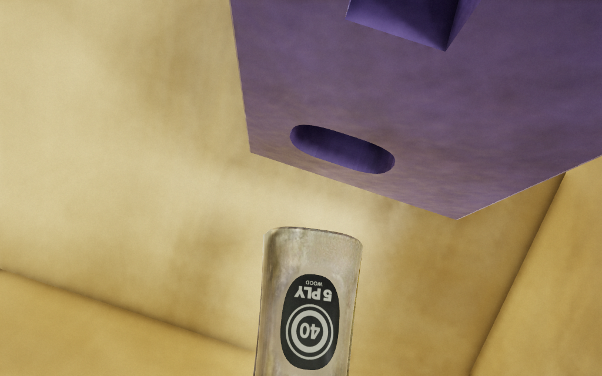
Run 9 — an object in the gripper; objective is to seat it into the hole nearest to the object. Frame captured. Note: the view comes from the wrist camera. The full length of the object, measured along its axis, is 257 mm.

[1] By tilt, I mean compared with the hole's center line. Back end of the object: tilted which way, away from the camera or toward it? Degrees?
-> Toward the camera, 15°

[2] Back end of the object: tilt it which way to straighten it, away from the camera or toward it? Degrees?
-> Away from the camera, 15°

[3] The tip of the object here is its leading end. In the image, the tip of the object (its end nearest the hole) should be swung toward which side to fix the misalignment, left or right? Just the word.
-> right

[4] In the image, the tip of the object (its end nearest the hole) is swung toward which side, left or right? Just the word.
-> left

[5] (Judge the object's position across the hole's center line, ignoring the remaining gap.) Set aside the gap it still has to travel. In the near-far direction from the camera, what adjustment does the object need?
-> Move it nearer the camera.

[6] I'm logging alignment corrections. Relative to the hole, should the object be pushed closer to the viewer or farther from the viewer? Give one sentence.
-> It should be pushed closer to the viewer.
